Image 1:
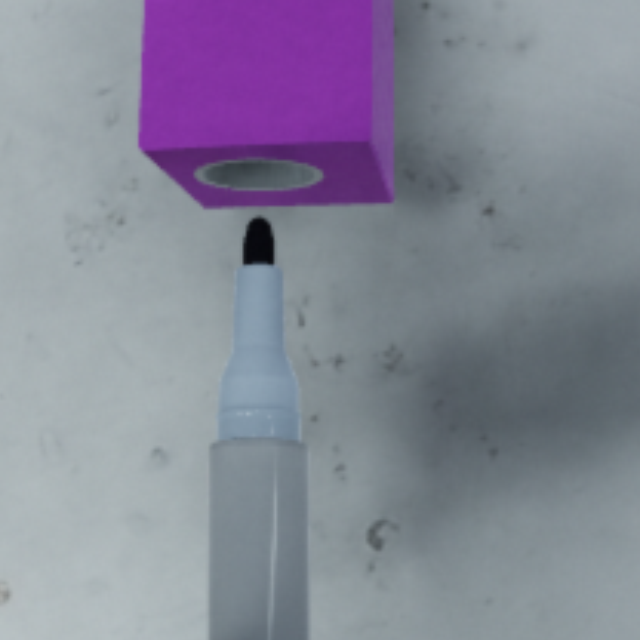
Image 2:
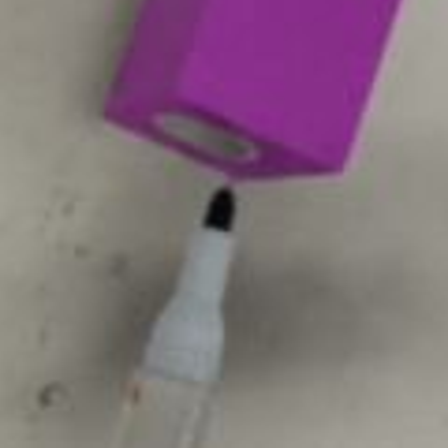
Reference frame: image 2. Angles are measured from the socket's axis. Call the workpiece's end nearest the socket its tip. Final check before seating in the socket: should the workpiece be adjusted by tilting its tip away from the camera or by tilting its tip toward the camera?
It should be adjusted by tilting its tip 6° toward the camera.
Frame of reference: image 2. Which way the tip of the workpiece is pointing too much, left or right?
It points too much to the left.
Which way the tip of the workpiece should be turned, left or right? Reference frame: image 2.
It should be turned to the right.
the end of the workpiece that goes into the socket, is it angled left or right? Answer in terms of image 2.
left
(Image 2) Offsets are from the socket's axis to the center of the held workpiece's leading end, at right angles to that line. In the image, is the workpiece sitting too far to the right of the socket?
Yes
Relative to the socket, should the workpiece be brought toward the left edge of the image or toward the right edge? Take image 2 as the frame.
It should be brought toward the left edge.
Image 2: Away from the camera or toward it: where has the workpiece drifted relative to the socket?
Toward it
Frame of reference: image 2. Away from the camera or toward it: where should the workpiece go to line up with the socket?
Away from it
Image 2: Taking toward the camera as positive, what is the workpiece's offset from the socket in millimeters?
8.9 mm
